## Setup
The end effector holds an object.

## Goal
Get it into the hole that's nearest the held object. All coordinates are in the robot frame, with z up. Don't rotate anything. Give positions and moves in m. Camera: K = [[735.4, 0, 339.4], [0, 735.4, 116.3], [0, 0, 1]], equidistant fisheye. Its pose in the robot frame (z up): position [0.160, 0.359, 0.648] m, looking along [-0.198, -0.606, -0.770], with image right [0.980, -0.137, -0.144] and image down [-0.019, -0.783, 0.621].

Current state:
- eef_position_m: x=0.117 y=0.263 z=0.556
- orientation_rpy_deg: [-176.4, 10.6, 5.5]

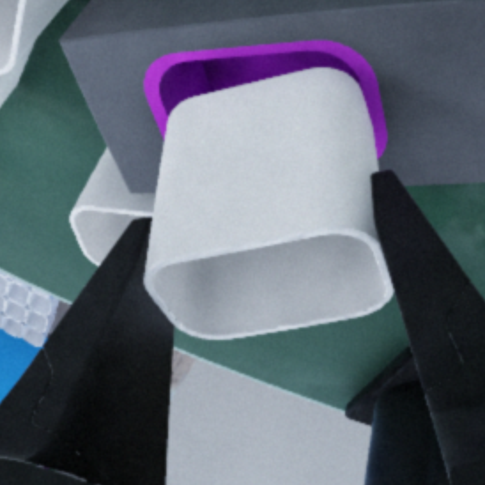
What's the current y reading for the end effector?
0.263
